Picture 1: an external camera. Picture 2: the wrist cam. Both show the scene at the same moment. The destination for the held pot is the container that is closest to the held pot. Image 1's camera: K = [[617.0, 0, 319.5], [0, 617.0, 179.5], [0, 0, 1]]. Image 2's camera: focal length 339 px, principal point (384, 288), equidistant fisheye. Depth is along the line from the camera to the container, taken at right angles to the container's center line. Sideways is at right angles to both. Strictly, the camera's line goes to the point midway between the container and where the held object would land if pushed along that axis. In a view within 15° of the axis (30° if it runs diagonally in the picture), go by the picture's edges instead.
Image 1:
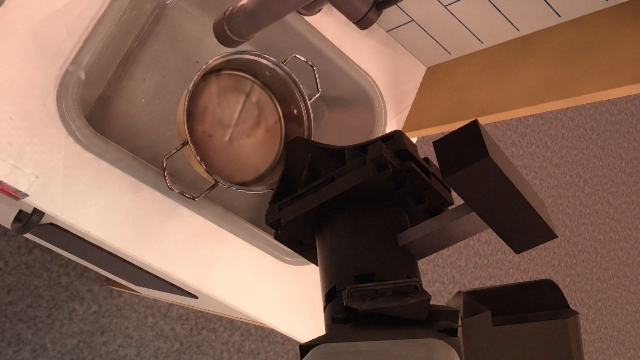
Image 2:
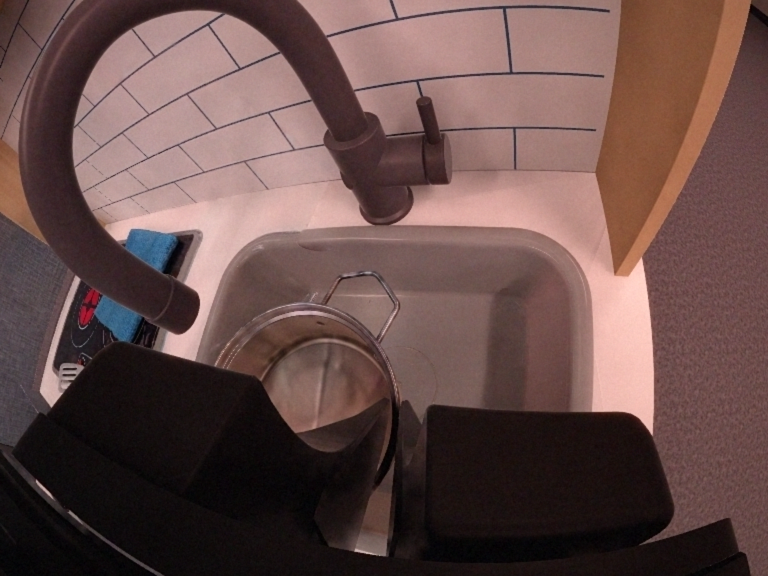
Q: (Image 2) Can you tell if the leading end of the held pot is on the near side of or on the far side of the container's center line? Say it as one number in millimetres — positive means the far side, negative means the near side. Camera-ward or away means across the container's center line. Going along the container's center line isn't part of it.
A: 4
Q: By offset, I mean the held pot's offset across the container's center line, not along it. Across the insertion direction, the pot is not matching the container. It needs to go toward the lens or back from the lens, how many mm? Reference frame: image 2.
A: Toward the lens, 4 mm.
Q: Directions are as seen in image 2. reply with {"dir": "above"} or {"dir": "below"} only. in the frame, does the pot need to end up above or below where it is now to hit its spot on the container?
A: {"dir": "above"}
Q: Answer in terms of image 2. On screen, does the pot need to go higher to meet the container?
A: Yes
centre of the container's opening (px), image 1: (251, 104)
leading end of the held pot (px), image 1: (233, 128)
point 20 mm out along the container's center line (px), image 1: (263, 99)
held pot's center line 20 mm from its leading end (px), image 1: (245, 124)
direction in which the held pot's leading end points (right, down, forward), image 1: [-0.55, 0.08, 0.83]
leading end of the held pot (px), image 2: (319, 419)
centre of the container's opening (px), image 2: (349, 371)
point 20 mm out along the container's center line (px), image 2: (332, 362)
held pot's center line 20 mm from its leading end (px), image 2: (298, 415)
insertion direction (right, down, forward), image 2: [0.30, 0.42, 0.86]
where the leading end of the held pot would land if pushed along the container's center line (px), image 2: (327, 420)
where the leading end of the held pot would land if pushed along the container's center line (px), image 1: (228, 130)
